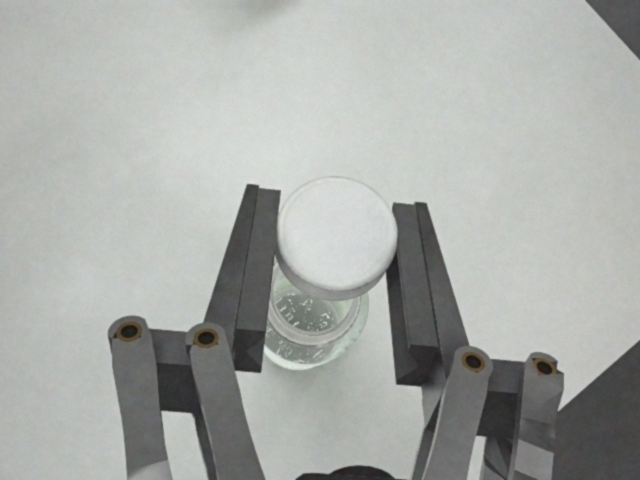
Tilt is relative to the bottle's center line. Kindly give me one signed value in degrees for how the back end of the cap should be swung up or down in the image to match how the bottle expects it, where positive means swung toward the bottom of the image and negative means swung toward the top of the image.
+5.5°

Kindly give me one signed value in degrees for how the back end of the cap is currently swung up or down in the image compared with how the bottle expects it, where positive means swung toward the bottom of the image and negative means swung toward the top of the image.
-5.5°

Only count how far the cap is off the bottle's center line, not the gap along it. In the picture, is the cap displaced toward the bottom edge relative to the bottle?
No

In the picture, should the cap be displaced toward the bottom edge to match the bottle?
Yes

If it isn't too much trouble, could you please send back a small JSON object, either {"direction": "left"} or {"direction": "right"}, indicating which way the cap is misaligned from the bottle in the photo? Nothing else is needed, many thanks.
{"direction": "right"}

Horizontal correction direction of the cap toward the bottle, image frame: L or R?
L

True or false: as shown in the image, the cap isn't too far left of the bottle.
True
